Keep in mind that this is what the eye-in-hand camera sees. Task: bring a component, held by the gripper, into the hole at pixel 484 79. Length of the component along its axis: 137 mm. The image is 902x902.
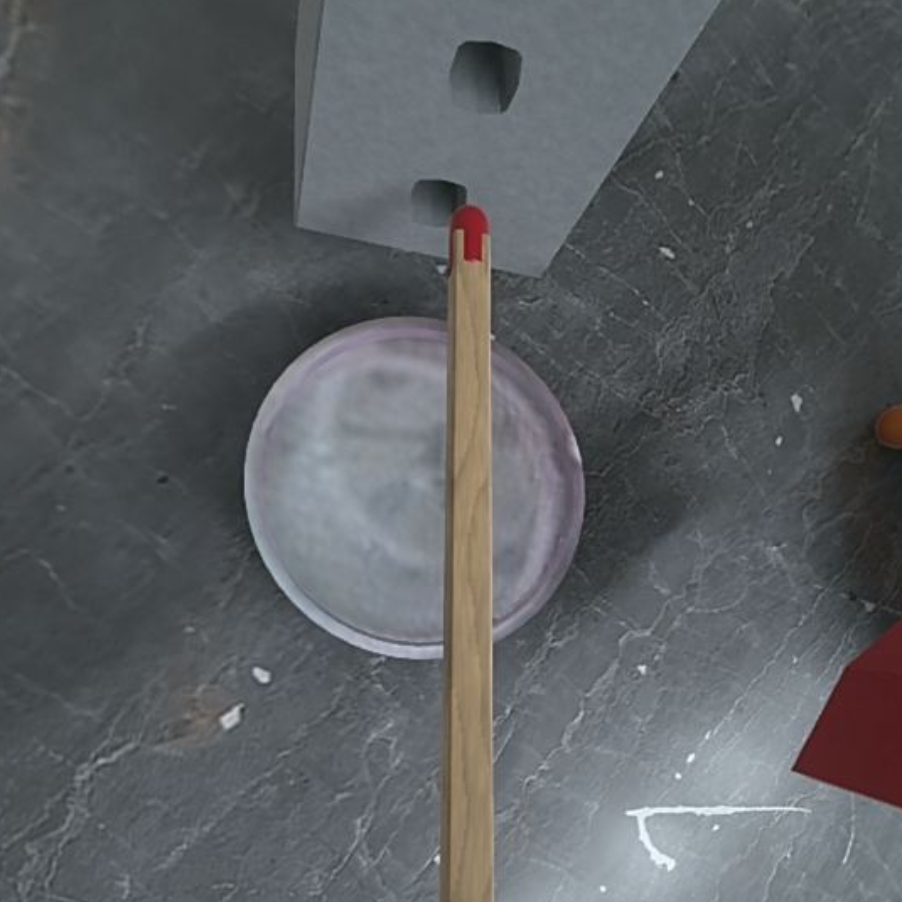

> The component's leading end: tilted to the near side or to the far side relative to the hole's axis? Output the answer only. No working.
far side
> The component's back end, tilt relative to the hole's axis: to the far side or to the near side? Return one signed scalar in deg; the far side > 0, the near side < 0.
-2
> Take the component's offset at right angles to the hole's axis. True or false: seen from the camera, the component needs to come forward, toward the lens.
True
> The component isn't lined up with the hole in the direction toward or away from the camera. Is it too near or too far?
Too far
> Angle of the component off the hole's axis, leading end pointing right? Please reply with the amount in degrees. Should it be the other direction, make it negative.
3
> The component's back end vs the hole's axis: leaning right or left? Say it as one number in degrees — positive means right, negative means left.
-3
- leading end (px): (469, 211)
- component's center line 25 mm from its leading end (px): (468, 330)
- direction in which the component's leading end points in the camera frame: [0.01, -0.97, 0.26]
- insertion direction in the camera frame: [-0.06, -0.97, 0.23]
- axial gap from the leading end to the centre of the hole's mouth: 18 mm
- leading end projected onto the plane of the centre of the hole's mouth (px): (463, 131)
